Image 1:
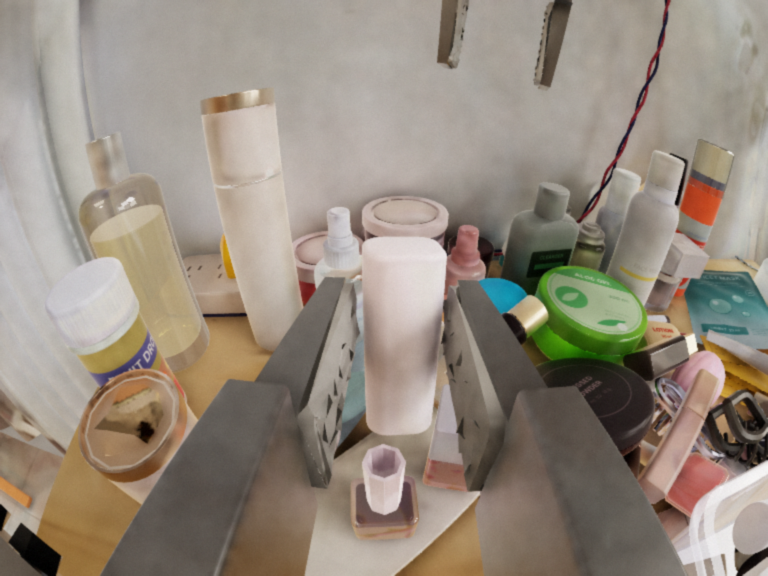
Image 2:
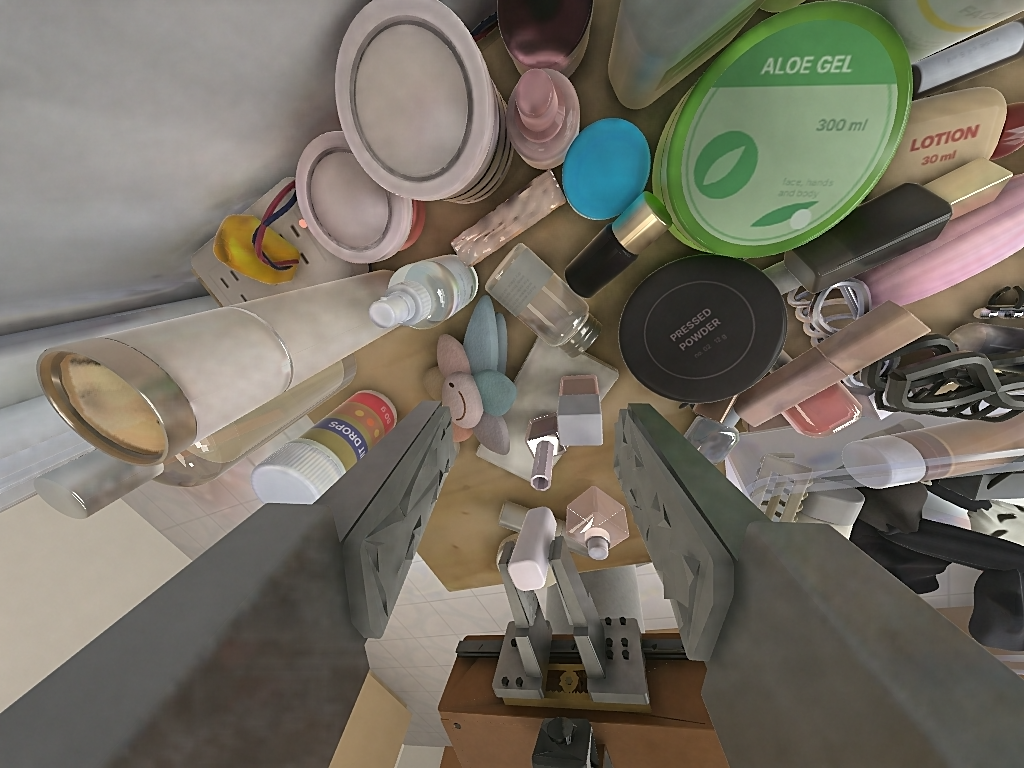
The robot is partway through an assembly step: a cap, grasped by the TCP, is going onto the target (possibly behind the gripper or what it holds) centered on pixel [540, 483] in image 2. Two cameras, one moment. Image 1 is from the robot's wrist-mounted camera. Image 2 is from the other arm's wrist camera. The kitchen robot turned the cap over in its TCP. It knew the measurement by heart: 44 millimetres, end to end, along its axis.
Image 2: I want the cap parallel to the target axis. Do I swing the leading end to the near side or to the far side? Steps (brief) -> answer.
Leading end at (541, 519)
30 mm back along its center line: (531, 555)
If it were straight, that would be at (535, 566)
The difference has a component of 8.5 px to the near side
At about 1.29 px/mm, that's 8.5 / 1.29 = 6.6 mm
Its rear end leans asin(6.6 / 30) = 13° that way, so its leading end points to the far side
Answer: near side
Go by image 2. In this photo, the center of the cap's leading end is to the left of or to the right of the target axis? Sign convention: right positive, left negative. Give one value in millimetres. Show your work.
Leading end at (541, 519), target at (540, 483)
Gap along the axis ≈ 31.2 mm
Pushed straight on, it lands at (545, 482)
Its miss has a component of 5.2 px right
Scale that way ≈ 1.49 px/mm
Offset = 5.2 / 1.49 = 3.5 mm
Answer: +3.5
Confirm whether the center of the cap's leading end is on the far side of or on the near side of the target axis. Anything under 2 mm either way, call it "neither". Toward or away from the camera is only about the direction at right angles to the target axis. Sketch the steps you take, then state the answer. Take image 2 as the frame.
Image 2: leading end at (541, 519), target at (540, 483)
Image 1: leading end at (397, 413), target at (383, 462)
Let g be the gap along the axis, d the offset away from image 2's camera, and s the offset to the right in image 2
s ≈ 3.5 mm
In image 2 it looks 20.3 mm out along the axis: 0.68 g + 0.73 d - 0.01 s = 20.3
In image 1 it looks 12.7 mm out along the axis: 0.42 g - 0.81 d - 0.4 s = 12.7
Solving: g = 31.2 mm, d = -1.2 mm
Answer: neither
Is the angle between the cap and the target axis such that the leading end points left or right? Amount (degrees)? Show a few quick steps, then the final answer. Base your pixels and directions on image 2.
Leading end at (541, 519)
30 mm back along its center line: (531, 555)
If it were straight, that would be at (535, 566)
The difference has a component of 5.8 px left
At about 2.0 px/mm, that's 5.8 / 2.0 = 2.9 mm
Its rear end leans asin(2.9 / 30) = 6° that way, so its leading end points right
Answer: 6 degrees right
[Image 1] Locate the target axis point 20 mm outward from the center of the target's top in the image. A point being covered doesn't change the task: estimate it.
(383, 433)
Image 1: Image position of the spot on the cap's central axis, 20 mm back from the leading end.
(400, 347)
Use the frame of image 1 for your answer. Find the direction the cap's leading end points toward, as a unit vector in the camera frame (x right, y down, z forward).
[0.00, 0.93, 0.37]
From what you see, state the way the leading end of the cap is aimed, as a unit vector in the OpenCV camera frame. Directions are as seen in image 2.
[0.25, -0.21, 0.94]
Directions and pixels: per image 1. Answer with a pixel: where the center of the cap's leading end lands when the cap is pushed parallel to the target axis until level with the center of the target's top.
(395, 463)
